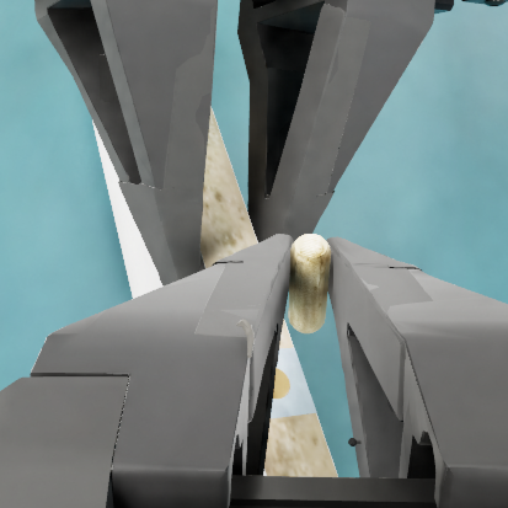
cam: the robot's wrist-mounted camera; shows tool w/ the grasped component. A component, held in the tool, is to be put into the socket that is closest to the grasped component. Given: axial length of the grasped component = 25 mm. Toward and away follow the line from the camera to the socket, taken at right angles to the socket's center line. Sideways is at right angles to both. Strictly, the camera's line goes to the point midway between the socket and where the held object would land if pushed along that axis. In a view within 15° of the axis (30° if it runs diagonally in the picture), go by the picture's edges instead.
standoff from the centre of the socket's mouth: 15 mm
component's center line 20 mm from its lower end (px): (310, 261)
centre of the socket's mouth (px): (273, 382)
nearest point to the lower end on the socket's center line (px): (297, 347)
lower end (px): (306, 321)
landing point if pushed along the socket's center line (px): (282, 357)
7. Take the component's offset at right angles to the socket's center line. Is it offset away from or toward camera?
Away
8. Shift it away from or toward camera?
Toward
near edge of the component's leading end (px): (298, 335)
